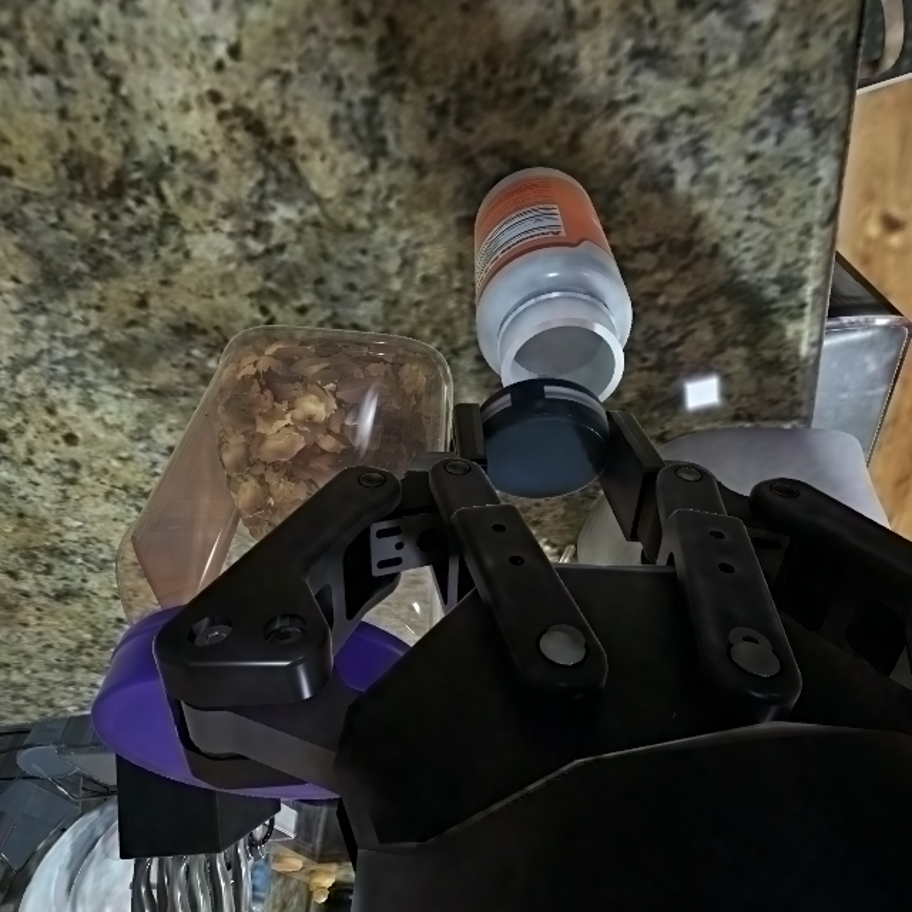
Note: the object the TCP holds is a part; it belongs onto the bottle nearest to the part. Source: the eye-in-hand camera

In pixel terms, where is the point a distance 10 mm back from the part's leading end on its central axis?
[541, 451]
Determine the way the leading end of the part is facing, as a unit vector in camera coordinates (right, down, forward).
[0.00, -0.77, 0.64]
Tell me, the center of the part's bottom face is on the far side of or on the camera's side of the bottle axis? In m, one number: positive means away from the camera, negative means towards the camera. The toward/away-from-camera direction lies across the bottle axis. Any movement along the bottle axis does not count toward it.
0.0091
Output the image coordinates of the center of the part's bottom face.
[538, 425]
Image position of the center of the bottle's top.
[562, 371]
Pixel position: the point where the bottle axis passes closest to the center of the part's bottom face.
[566, 396]
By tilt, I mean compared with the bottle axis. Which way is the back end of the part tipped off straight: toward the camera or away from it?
The back end is tipped away from the camera.
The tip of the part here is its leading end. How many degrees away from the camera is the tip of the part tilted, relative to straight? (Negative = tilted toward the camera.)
-7°
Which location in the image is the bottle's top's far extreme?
[568, 417]
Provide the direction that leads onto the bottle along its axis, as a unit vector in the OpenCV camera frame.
[0.01, -0.69, 0.72]
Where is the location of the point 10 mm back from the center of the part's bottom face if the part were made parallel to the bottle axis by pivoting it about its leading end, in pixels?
[541, 448]
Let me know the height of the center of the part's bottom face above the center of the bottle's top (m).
0.0119 m
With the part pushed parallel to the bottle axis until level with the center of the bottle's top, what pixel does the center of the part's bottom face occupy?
[535, 400]
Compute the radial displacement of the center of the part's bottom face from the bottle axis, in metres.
0.0130 m
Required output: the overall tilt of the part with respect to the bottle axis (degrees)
7°
